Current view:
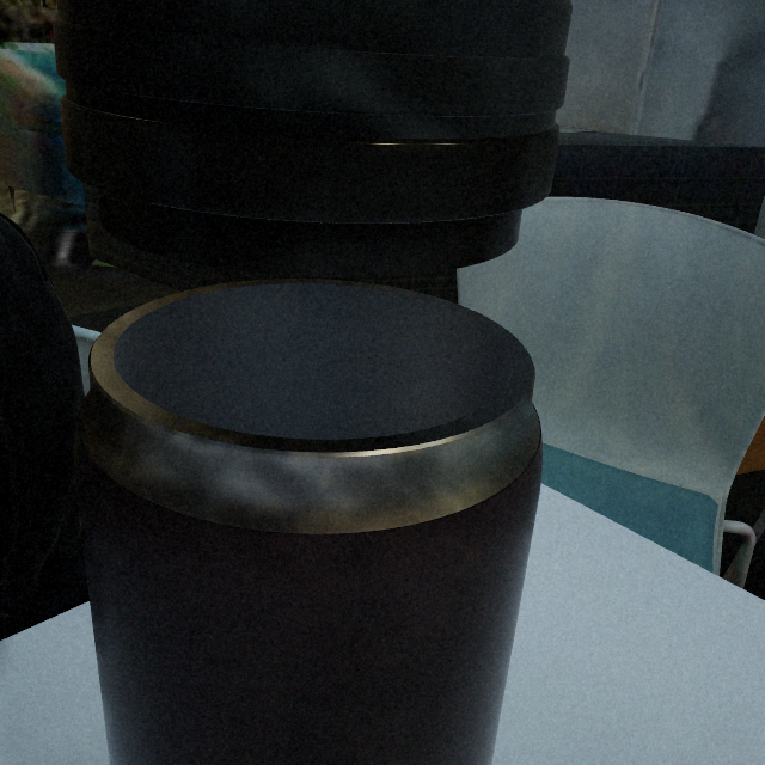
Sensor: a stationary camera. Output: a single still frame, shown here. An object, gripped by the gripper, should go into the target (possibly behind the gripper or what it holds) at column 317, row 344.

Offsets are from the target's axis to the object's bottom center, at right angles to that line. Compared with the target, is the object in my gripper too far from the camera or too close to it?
It's too far from the camera.
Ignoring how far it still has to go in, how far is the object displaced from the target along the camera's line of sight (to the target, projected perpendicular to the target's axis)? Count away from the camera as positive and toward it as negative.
+2.7 mm
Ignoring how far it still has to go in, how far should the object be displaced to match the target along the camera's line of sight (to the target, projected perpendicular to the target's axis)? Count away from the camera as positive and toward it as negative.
-2.7 mm
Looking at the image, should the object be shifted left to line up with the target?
No
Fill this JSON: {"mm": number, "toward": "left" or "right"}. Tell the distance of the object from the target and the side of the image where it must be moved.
{"mm": 1.2, "toward": "right"}
